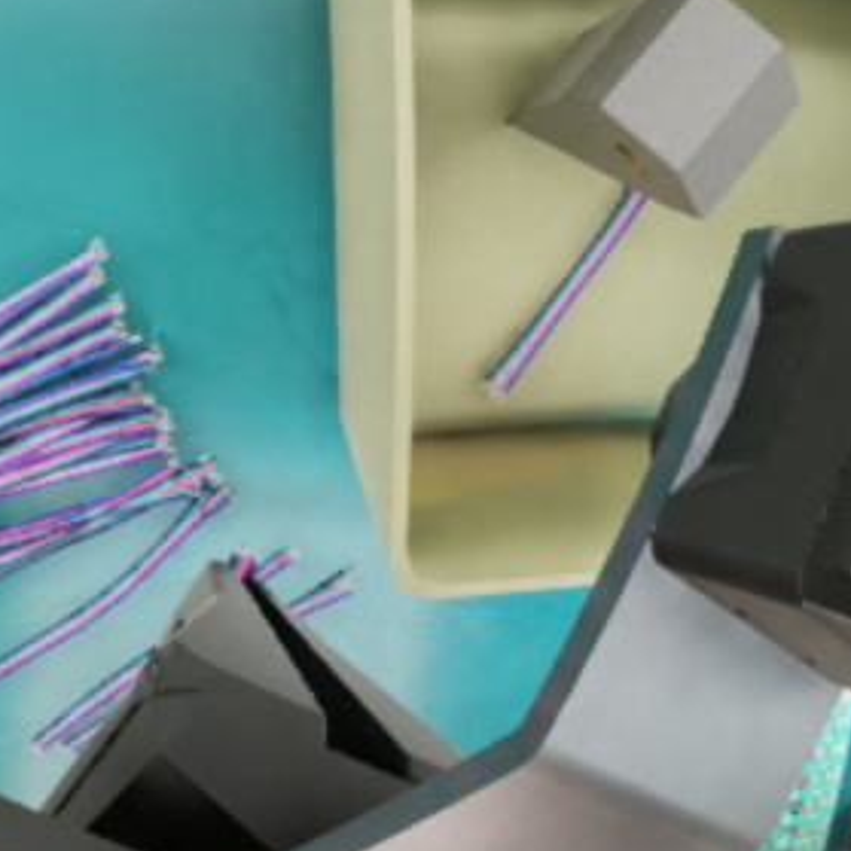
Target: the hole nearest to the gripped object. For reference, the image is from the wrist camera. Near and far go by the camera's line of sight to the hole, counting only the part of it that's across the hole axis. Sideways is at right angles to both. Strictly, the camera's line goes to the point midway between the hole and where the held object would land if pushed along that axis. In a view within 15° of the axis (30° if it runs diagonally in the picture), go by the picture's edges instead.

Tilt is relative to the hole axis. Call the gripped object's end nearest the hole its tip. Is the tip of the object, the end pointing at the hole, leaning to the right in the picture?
No
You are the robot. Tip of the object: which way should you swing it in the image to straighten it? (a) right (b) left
a
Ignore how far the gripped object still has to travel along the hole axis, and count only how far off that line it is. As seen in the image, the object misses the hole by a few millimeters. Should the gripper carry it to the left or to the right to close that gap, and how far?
To the right, 4.3 mm
